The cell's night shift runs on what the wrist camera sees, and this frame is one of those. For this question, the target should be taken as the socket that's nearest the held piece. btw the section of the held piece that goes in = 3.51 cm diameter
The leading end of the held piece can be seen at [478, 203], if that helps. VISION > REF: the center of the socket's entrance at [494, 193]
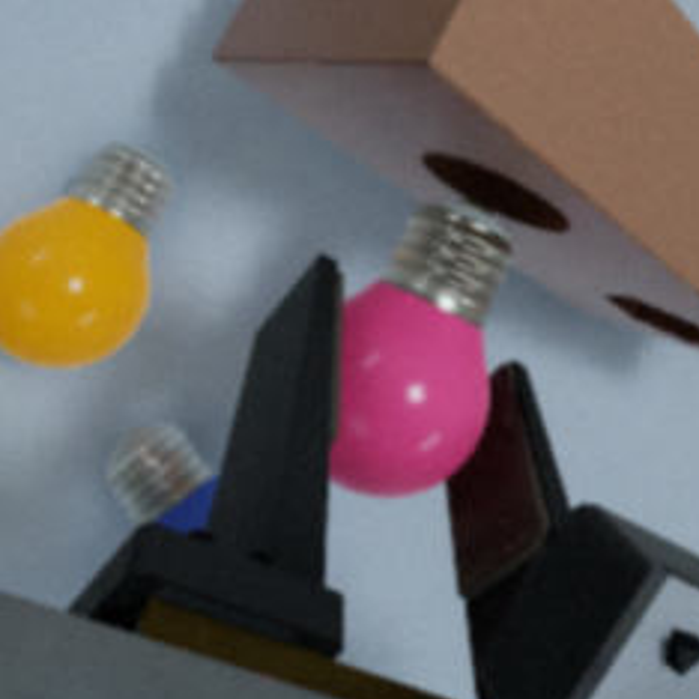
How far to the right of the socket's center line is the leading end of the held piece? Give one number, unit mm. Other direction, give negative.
-2
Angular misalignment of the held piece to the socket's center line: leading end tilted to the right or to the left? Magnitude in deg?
0.8° left
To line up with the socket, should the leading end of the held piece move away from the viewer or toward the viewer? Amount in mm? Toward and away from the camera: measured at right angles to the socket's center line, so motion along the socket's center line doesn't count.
Can't tell exactly from this view: somewhere between 5 mm toward and 9 mm away. I'd look again from closer, or from another side.
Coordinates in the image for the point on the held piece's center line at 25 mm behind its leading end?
[429, 305]
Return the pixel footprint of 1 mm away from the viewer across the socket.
1.0
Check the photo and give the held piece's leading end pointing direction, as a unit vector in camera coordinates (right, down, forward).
[0.44, -0.89, 0.11]
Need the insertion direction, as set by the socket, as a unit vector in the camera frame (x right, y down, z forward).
[0.45, -0.88, 0.12]
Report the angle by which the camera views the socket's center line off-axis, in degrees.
77.3
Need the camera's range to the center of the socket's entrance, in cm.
17.9 cm
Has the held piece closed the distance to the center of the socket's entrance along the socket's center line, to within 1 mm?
no
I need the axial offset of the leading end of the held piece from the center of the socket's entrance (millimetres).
4
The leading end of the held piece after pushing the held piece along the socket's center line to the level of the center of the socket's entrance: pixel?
[487, 186]
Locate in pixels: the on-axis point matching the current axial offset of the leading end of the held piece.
[486, 210]
